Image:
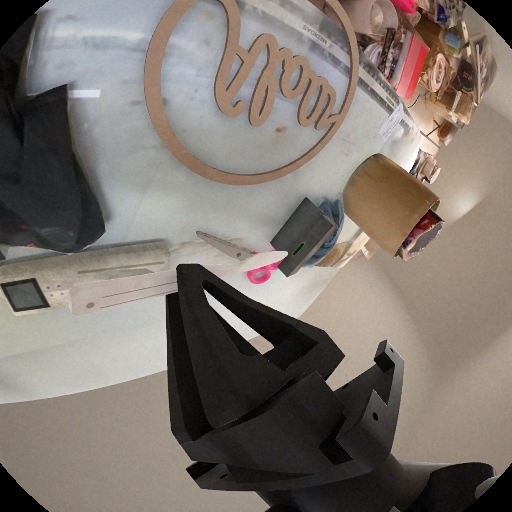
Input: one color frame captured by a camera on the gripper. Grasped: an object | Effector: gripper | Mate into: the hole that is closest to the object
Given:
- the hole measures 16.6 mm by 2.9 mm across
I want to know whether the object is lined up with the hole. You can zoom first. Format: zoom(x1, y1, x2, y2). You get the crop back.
zoom(230, 180, 330, 280)
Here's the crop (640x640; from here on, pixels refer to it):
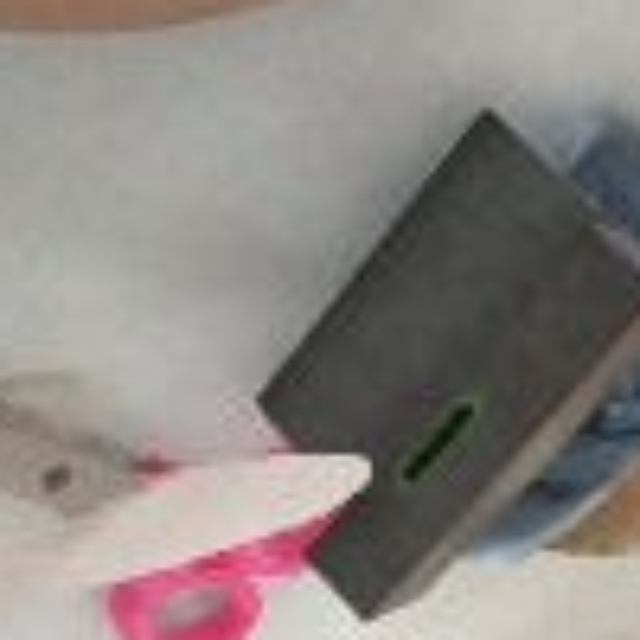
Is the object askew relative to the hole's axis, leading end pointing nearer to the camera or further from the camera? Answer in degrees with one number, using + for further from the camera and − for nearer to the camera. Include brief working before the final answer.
If it were straight, the object would be seen about 24° from end-on
It's seen about 24° from end-on
Its rear end leans 24 - 24 = 0°
So: 0
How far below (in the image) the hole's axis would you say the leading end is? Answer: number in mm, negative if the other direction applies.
3.2
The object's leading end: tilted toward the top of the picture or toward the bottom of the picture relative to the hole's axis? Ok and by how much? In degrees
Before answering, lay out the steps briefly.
Leading end at (361, 482)
50 mm back along its center line: (203, 515)
If it were straight, that would be at (203, 520)
The difference has a component of 4.9 px toward the top of the picture
At about 7.88 px/mm, that's 4.9 / 7.88 = 0.6 mm
Its rear end leans asin(0.6 / 50) = 1° that way, so its leading end points toward the bottom of the picture
So: 1 degree down
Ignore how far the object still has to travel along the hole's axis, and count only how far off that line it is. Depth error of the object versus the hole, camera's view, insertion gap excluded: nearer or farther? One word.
farther
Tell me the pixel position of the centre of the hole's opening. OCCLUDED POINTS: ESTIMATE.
(438, 444)
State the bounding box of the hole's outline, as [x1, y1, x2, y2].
[403, 403, 473, 483]
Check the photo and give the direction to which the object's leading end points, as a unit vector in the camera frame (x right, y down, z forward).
[0.52, -0.09, 0.85]
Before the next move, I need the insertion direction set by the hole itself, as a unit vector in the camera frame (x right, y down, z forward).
[0.52, -0.10, 0.85]
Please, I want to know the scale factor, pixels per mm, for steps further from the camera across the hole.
5.8
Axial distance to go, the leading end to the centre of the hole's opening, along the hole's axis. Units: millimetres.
Unclear from this far: roughly 0 to 17 mm. A closer look would help.
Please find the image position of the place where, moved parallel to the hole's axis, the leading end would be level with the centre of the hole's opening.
(386, 476)
